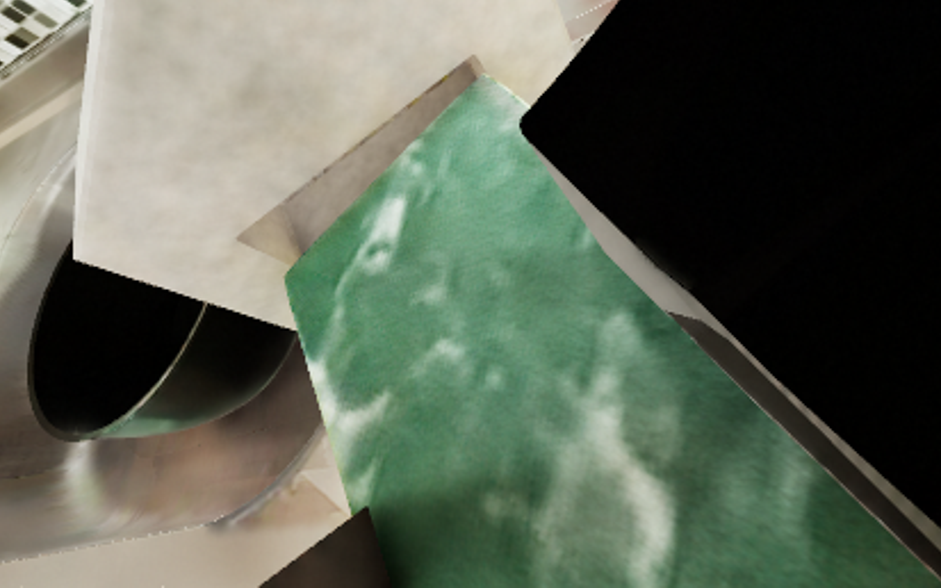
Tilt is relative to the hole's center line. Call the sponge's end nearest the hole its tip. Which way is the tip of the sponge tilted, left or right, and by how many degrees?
Left, 3 degrees
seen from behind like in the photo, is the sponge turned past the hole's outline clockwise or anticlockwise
anticlockwise
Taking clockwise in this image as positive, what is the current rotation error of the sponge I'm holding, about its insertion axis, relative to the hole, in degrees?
-6°
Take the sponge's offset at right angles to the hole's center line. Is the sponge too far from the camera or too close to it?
Too far from the camera, by 5.8 mm.
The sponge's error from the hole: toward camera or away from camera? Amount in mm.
Away from camera, 5.8 mm.
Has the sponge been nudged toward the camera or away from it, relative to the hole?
Away from it
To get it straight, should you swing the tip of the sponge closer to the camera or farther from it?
closer
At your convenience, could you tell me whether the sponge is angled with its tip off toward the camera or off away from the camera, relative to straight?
Away
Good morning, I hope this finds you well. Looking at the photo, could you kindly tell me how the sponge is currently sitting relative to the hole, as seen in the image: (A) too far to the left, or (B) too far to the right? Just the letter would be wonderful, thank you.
B
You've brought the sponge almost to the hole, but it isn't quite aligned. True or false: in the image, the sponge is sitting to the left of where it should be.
False
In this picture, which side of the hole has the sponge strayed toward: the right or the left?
It has strayed toward the right.
